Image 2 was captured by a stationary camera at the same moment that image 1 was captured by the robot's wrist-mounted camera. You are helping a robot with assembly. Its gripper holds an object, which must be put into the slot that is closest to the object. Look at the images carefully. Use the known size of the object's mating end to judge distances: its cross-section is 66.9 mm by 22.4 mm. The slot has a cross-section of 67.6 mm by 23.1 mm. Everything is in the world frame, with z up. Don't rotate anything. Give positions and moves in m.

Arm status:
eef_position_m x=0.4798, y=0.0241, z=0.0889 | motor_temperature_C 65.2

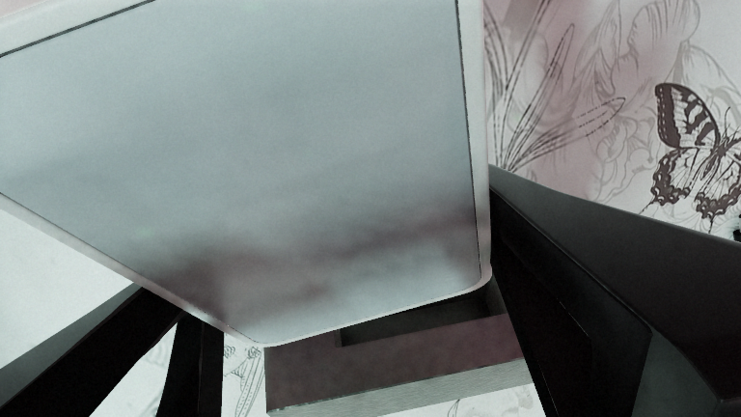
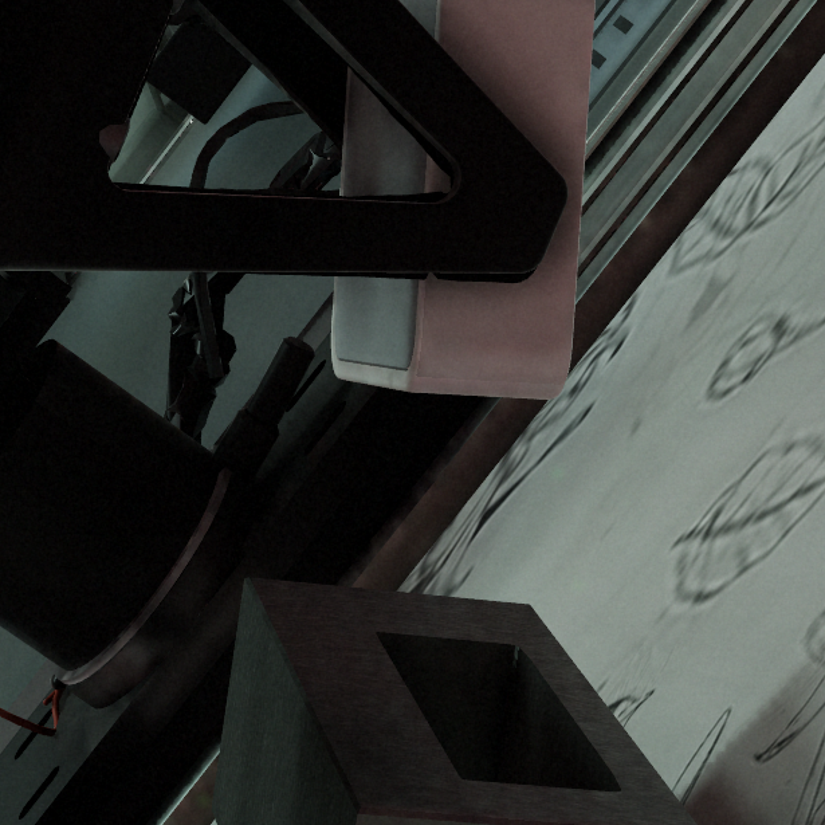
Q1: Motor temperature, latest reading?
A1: 65.2 C
